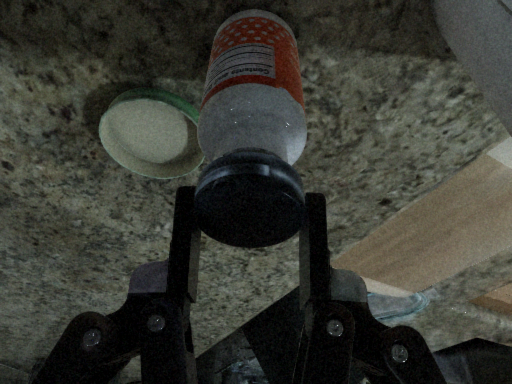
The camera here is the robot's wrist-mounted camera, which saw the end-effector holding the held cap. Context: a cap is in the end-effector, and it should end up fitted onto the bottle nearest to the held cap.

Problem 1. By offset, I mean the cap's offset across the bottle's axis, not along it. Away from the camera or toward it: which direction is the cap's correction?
Away from the camera.

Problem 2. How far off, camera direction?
7 mm too close to the camera.
